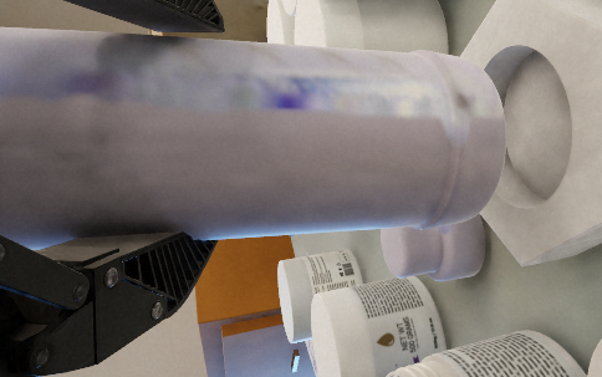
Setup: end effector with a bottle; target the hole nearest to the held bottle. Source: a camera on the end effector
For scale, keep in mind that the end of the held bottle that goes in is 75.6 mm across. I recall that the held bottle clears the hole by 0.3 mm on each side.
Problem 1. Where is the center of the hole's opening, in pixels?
(514, 128)
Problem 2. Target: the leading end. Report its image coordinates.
(461, 140)
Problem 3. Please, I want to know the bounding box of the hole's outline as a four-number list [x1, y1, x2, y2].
[472, 45, 571, 208]
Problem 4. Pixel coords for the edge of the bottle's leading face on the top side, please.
(460, 65)
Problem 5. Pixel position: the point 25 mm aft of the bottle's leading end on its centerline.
(412, 140)
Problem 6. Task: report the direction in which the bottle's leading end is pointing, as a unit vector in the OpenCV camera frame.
[0.91, -0.02, 0.41]
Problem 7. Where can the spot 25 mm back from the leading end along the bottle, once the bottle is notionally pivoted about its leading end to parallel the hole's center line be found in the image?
(411, 145)
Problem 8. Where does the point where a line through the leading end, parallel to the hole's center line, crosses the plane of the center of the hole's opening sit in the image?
(515, 135)
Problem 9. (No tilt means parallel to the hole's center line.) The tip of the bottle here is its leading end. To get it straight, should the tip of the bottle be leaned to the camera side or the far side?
Lean it 3° to the camera side.
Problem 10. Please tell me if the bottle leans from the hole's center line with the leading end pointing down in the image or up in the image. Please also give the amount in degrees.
down, 5°
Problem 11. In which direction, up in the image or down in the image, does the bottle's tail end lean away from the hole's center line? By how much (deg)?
up, 5°
